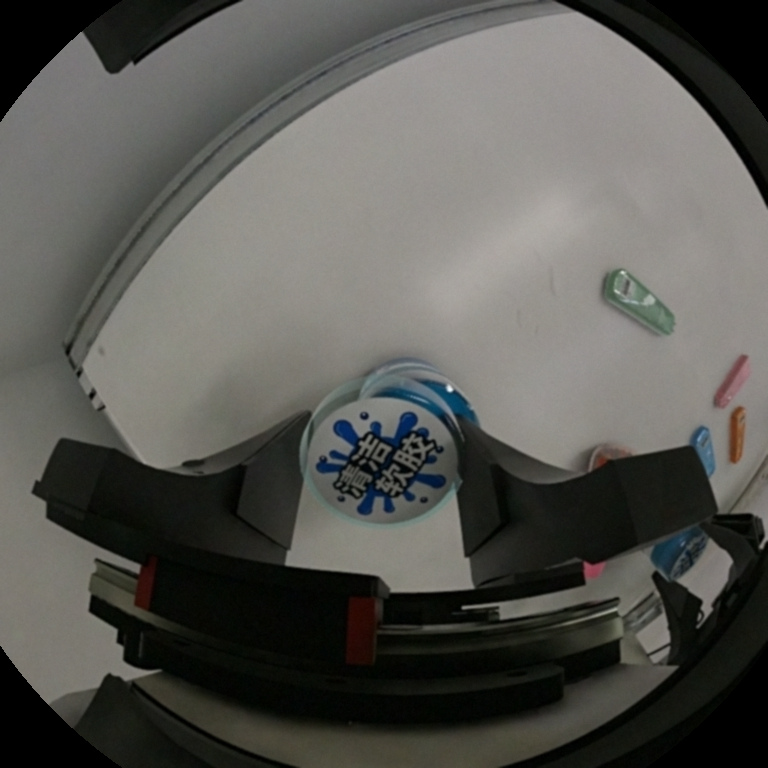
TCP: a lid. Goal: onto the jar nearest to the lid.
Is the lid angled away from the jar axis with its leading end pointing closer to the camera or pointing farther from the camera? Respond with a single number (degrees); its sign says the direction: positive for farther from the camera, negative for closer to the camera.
-5
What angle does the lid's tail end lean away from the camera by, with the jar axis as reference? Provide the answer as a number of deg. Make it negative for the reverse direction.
5
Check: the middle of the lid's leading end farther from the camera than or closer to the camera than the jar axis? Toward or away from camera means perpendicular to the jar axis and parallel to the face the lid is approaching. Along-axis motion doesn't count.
closer
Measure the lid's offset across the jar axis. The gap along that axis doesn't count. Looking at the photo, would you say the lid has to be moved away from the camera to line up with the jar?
Yes
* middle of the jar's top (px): (417, 446)
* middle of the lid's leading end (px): (383, 448)
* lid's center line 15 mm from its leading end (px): (382, 467)
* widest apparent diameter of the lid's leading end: 152 px
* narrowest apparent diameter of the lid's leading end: 133 px
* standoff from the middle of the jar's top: 12.1 mm
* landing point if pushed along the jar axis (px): (383, 438)
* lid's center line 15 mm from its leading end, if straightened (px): (383, 464)
